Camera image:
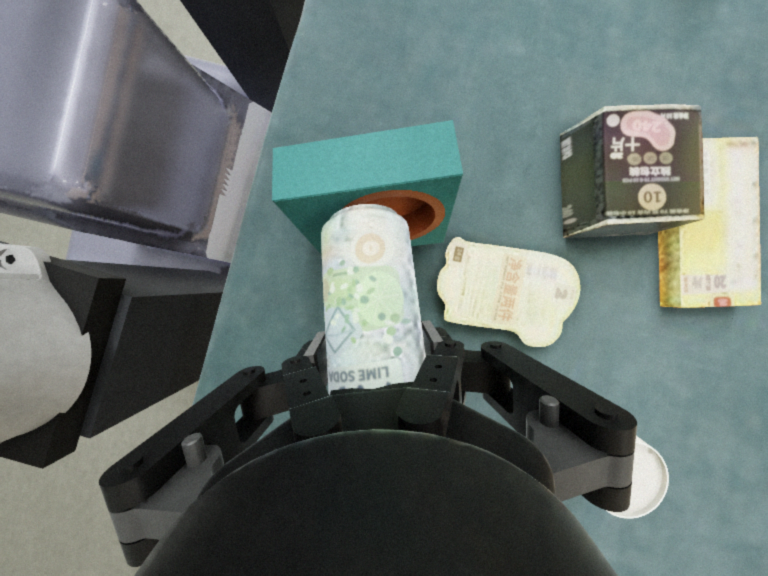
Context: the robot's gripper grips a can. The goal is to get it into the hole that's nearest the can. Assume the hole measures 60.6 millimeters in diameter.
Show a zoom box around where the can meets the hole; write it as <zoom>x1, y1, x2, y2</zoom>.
<zoom>180, 100, 480, 400</zoom>
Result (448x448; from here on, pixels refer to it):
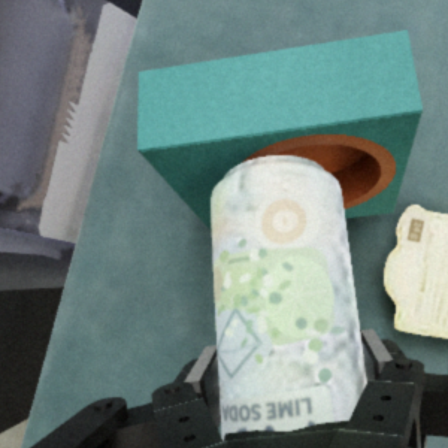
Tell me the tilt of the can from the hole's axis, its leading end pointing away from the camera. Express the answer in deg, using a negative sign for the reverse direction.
-1
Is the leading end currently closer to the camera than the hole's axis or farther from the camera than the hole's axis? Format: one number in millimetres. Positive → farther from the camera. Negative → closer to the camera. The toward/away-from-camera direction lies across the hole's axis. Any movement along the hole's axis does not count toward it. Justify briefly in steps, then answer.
Leading end at [275, 181], hole at [314, 182]
Gap along the axis ≈ 3.7 mm
Pushed straight in, it lands at [274, 174]
Its miss has a component of 12.2 px closer to the camera
Scale that way ≈ 1.12 px/mm
Offset = 12.2 / 1.12 = 10.9 mm
Answer: -10.9
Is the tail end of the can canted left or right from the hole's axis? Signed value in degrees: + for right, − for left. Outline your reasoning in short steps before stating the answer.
Leading end at [275, 181]
50 mm back along its center line: [285, 296]
If it were straight, that would be at [284, 295]
The difference has a component of 1.1 px right
At about 2.52 px/mm, that's 1.1 / 2.52 = 0.4 mm
Its tail end leans asin(0.4 / 50) = 0° that way
Answer: 0
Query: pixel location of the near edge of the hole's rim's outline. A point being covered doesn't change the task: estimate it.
[314, 144]
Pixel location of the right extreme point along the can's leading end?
[327, 176]
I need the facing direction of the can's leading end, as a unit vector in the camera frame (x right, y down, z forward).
[-0.10, -0.97, 0.24]
